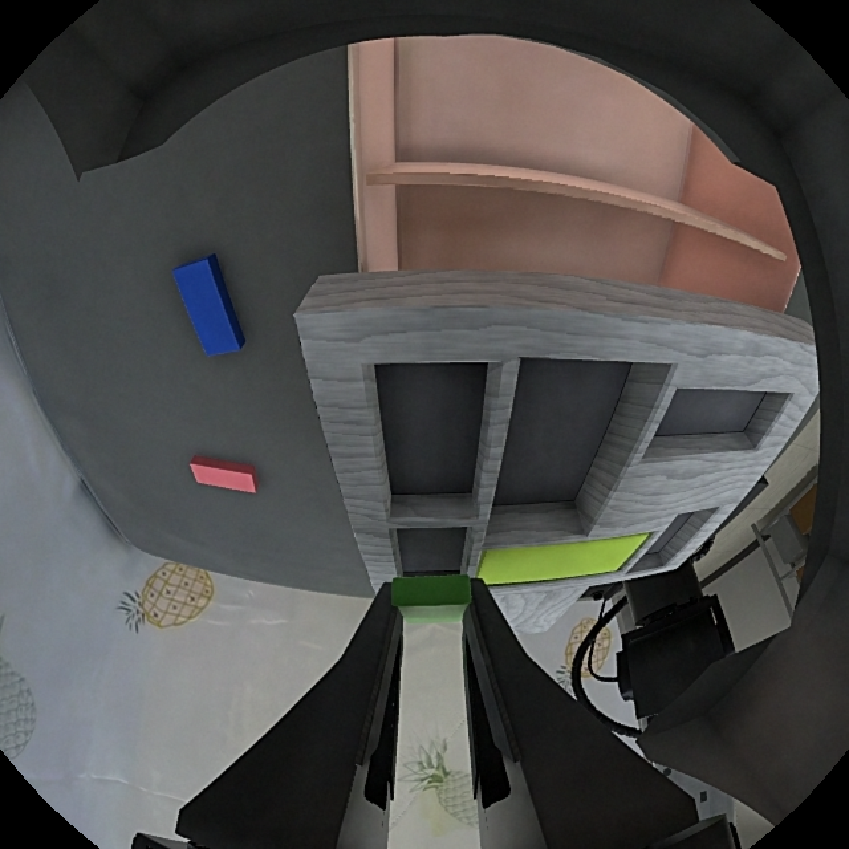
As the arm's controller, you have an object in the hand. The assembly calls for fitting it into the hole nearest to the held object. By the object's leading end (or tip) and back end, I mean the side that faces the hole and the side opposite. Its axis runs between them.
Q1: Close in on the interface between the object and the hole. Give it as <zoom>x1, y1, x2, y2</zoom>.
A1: <zoom>340, 470, 520, 650</zoom>
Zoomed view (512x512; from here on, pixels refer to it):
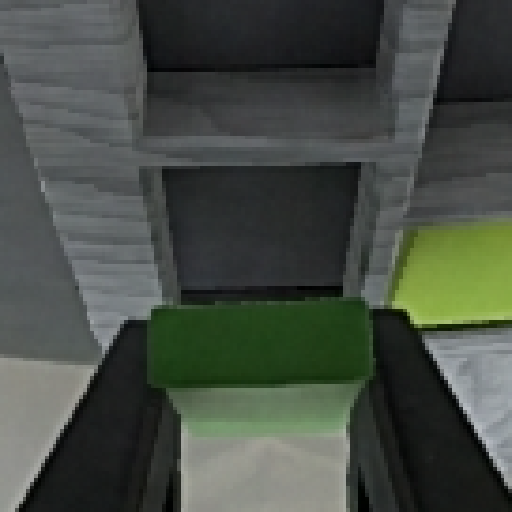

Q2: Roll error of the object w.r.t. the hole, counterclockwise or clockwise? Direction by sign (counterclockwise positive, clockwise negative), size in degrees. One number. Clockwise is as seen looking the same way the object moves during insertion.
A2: +1.7

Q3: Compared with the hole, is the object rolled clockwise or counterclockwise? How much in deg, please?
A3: 1.7° counterclockwise

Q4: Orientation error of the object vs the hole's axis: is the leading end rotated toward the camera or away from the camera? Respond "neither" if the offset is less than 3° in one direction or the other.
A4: toward

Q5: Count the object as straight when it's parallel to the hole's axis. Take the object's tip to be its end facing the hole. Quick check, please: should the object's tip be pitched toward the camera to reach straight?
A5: No

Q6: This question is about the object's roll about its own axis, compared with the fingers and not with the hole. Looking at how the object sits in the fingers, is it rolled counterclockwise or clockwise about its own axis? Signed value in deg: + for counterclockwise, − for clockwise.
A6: +1.6

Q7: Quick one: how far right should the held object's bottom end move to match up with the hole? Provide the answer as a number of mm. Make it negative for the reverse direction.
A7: +0.3

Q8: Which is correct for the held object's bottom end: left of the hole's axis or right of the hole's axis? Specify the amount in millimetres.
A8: 0.3 mm left

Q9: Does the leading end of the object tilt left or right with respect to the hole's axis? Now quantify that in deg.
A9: 0.6° left
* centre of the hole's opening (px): (263, 273)
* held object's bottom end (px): (262, 346)
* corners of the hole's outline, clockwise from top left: (144, 169), (384, 164), (347, 344), (175, 347)
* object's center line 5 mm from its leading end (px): (264, 392)
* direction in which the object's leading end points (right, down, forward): [-0.03, -0.80, 0.60]
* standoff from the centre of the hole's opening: 8.7 mm
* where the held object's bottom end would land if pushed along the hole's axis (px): (260, 273)
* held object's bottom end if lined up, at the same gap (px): (265, 346)
